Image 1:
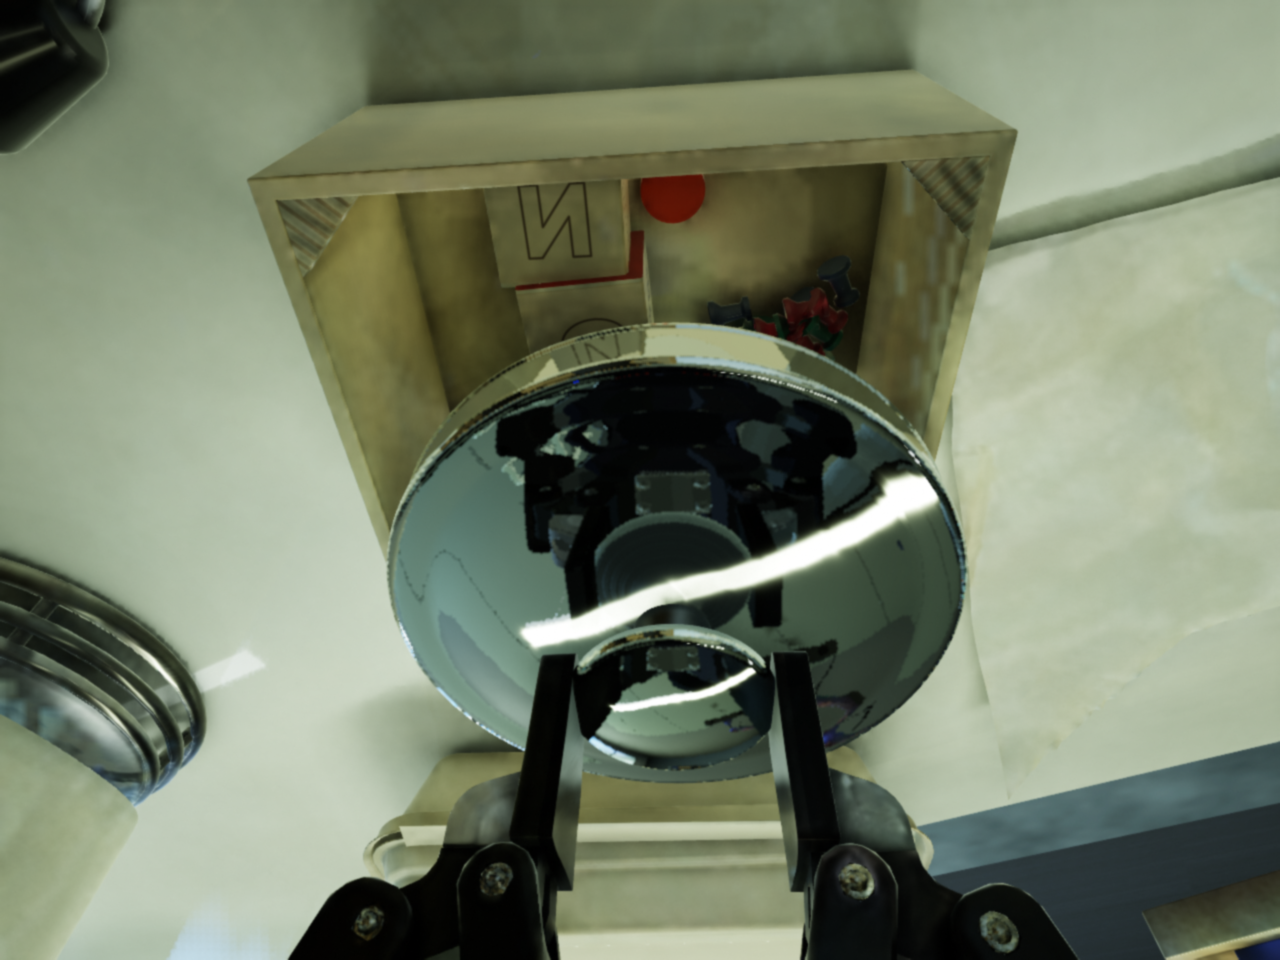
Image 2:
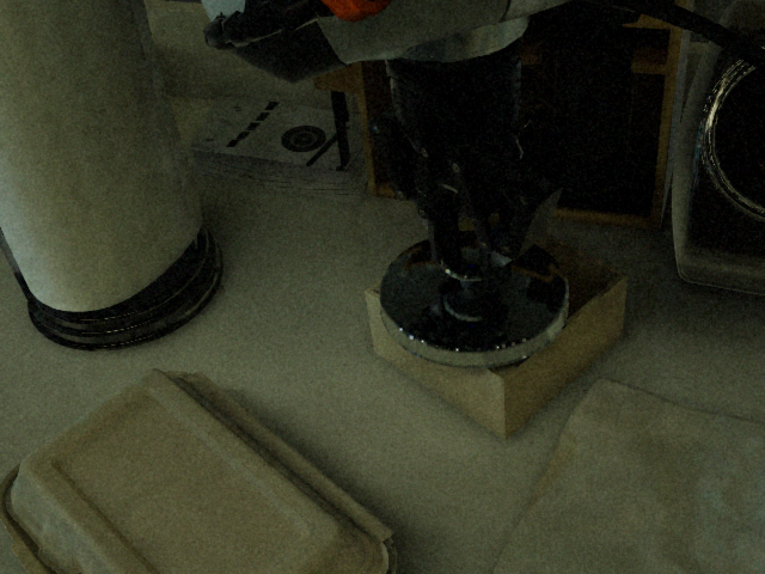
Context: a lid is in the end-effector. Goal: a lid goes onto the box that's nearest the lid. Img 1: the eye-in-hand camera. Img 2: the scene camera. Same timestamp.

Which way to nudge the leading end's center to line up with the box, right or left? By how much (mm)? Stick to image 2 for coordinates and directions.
15.5 mm right
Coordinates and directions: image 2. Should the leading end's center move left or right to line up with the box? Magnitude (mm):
15.5 mm right
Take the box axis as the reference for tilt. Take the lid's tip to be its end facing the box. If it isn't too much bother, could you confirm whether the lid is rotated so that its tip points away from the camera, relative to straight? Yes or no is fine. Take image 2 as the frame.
No
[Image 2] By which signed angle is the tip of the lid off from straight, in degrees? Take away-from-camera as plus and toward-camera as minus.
-2.9°
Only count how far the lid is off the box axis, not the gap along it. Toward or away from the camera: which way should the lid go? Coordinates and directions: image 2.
Away from the camera
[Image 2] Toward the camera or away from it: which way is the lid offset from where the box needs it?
Toward
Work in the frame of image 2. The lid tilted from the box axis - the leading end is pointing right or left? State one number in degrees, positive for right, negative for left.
-1.6
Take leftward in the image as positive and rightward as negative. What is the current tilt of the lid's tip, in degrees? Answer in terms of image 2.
1.6°
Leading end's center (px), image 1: [672, 572]
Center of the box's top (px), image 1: [641, 467]
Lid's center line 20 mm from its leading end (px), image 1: [672, 634]
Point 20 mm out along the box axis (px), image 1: [639, 527]
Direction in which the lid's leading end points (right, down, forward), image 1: [0.04, -0.56, 0.82]
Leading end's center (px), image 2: [473, 303]
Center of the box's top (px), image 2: [494, 282]
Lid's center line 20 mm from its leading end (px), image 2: [473, 280]
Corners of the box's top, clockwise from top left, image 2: [364, 290], [486, 201], [628, 273], [505, 380]
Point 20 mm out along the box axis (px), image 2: [494, 261]
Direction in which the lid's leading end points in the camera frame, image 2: [0.07, 0.77, 0.63]
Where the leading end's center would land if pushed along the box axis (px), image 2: [473, 307]
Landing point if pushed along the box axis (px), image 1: [671, 561]
